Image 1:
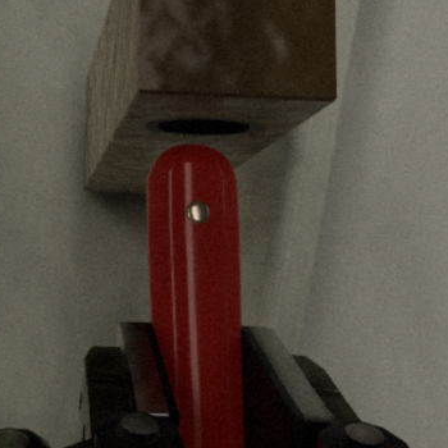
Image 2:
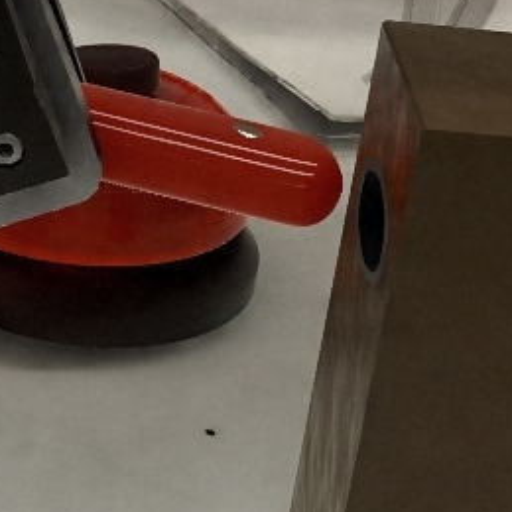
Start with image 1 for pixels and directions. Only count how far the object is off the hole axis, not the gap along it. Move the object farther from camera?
Yes
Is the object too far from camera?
No
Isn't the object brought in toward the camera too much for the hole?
Yes
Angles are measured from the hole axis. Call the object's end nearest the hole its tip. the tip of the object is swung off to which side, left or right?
left
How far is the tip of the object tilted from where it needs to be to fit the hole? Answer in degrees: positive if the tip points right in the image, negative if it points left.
-2°
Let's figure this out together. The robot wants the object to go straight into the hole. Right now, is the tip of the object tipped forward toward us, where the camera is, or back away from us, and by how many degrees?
Back away from us, 9 degrees.
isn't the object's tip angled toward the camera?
no
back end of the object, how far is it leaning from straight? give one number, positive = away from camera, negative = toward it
-9°
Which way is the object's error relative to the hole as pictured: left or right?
Left
